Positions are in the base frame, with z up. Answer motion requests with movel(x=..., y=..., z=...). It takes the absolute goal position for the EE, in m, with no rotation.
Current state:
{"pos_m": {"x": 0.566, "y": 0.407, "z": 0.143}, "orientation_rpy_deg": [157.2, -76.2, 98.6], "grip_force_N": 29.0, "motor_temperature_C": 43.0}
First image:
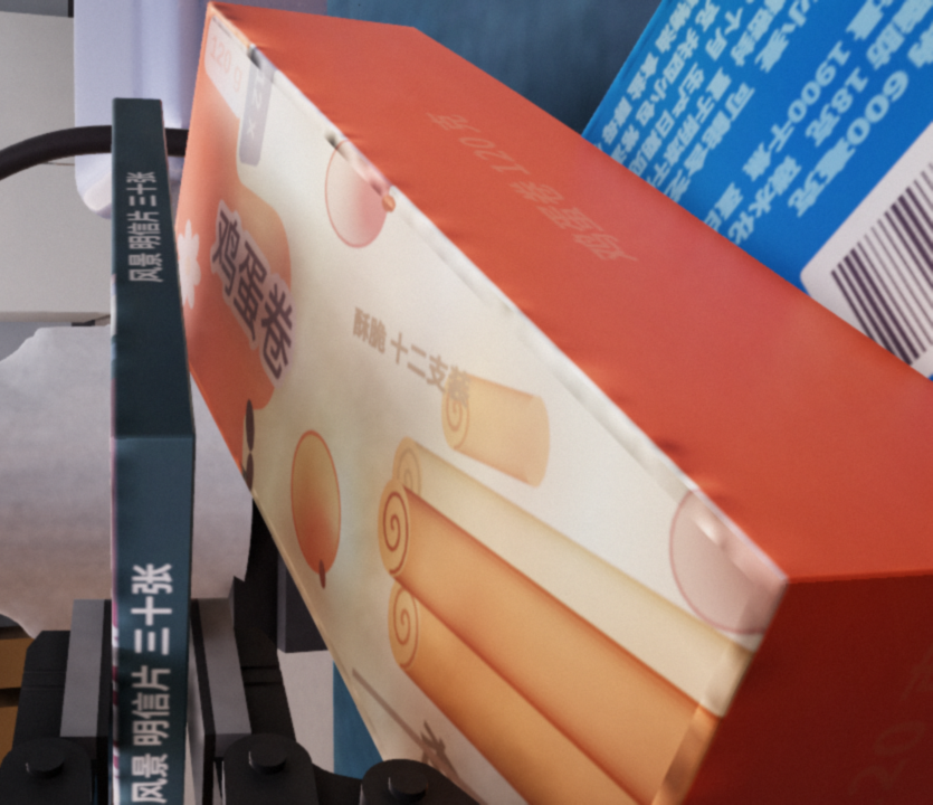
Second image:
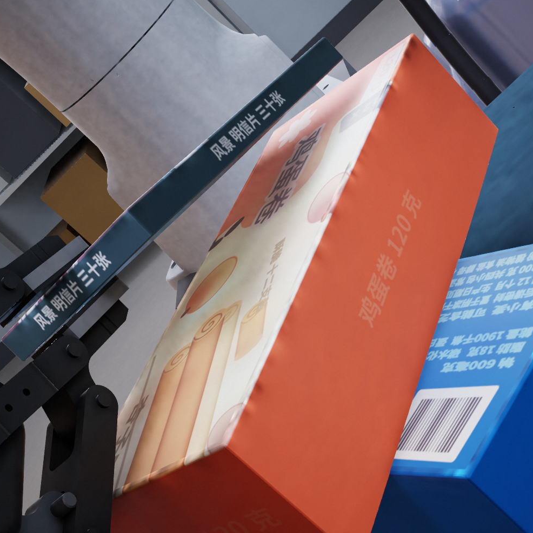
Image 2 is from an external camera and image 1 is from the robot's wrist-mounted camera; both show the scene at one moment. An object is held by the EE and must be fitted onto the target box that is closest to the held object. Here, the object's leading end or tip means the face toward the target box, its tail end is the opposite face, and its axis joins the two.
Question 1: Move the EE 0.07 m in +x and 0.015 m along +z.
movel(x=0.636, y=0.407, z=0.158)
